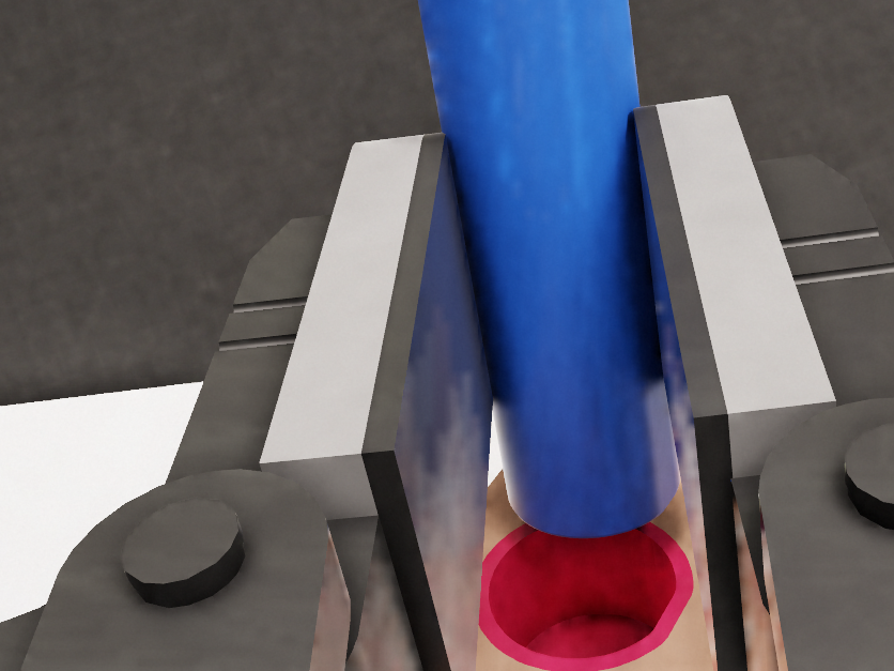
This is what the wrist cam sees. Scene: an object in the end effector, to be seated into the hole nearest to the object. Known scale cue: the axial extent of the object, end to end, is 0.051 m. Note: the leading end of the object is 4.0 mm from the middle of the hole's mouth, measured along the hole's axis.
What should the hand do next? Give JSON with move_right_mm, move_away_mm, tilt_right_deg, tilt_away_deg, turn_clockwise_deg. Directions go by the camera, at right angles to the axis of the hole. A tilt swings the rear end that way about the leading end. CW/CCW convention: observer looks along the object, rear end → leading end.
{"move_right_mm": -2.2, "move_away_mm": -6.3, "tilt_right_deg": 0, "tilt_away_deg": -6, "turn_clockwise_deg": 0}

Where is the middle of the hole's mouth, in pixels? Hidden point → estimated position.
[581, 584]

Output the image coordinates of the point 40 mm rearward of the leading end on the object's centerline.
[525, 19]

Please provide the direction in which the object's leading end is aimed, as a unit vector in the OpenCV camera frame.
[0.14, 0.89, 0.43]

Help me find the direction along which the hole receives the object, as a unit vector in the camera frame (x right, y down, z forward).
[0.14, 0.84, 0.52]

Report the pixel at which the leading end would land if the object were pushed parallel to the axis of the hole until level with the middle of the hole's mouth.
[599, 525]
